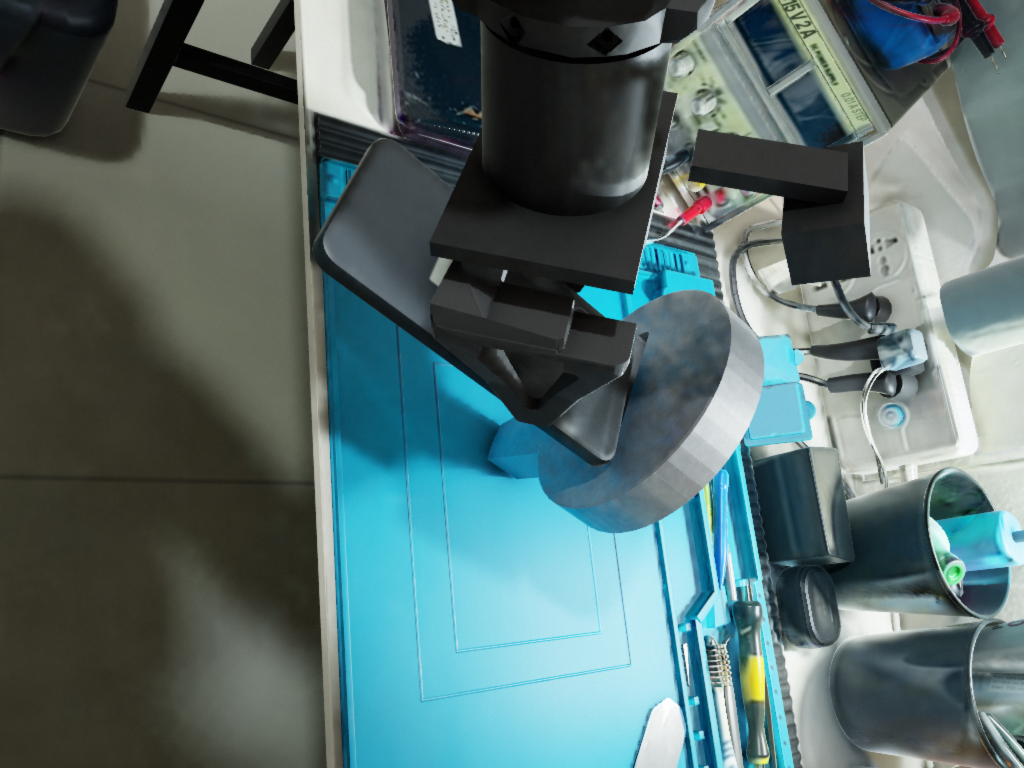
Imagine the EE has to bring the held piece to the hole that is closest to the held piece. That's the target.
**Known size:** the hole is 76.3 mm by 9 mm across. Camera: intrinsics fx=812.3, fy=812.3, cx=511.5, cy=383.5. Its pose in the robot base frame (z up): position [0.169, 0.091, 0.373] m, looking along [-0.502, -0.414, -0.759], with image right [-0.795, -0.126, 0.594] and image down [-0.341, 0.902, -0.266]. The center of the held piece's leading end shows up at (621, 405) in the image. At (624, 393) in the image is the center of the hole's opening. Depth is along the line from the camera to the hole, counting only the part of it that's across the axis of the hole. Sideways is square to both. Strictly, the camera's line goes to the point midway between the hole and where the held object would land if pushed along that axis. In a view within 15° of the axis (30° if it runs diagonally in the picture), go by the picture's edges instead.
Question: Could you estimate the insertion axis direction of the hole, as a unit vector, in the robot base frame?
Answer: [-0.97, 0.24, 0.00]
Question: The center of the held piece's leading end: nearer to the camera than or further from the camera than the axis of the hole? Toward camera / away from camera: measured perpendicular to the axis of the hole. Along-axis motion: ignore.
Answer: Nearer
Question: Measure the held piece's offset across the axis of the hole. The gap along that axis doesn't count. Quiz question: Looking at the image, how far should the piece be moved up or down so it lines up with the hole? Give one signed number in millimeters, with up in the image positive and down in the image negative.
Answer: +5.5 mm
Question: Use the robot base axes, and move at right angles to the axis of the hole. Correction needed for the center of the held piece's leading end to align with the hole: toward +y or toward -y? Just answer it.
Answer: -y
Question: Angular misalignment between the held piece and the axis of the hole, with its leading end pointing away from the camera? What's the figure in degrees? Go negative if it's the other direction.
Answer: +1.3
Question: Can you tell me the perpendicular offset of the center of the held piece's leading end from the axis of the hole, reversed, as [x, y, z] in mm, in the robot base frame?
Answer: [-2.4, -9.5, -3.4]
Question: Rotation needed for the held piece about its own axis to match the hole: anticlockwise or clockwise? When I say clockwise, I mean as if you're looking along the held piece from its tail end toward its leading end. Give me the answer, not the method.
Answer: Clockwise
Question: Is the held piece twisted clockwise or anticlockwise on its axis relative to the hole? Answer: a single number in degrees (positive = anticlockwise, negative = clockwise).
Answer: +6.9
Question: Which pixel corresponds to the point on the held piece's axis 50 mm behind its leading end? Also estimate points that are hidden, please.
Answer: (544, 345)
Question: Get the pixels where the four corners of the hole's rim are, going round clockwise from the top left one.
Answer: (637, 335), (650, 330), (610, 459), (597, 463)
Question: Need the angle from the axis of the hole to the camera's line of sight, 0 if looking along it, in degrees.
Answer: 60.6 deg
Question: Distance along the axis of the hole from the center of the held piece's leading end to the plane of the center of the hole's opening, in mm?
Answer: 2.6 mm
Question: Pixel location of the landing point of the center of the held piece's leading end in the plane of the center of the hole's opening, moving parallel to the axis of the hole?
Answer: (624, 408)
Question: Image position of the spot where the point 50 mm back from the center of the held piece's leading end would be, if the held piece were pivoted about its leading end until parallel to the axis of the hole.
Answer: (543, 344)
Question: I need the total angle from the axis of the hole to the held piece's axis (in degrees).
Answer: 1.3 deg
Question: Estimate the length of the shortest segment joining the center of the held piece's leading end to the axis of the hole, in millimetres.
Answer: 10.4 mm
